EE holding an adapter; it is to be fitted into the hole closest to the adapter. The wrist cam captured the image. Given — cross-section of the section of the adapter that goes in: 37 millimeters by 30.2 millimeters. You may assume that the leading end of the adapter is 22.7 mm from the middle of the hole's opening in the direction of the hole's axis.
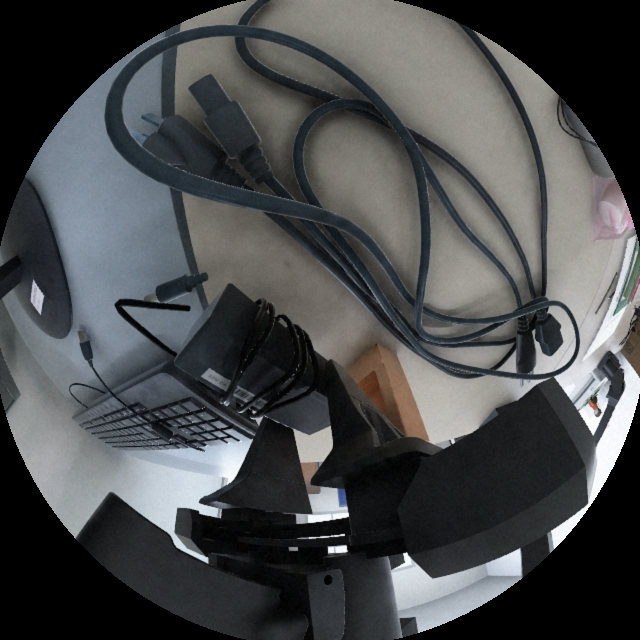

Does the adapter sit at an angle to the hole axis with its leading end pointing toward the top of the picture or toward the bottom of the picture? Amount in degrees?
down, 8°
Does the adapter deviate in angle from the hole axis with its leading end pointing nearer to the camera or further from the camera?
further
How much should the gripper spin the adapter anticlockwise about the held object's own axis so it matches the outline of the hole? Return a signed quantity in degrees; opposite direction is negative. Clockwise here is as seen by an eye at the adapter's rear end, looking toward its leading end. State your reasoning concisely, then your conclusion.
Across its leading end, its midline runs from [307, 417] to [352, 392]
Matched to the hole, that would run from [307, 416] to [352, 393]
So it's rolled about 2° anticlockwise
=> -2
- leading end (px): [329, 406]
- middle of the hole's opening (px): [359, 403]
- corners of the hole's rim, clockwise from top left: [339, 398], [374, 369], [386, 408], [344, 435]
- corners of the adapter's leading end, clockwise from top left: [306, 399], [348, 374], [357, 413], [309, 436]
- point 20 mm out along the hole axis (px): [337, 395]
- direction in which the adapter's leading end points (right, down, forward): [0.65, 0.58, 0.49]
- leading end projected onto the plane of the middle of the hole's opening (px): [355, 414]
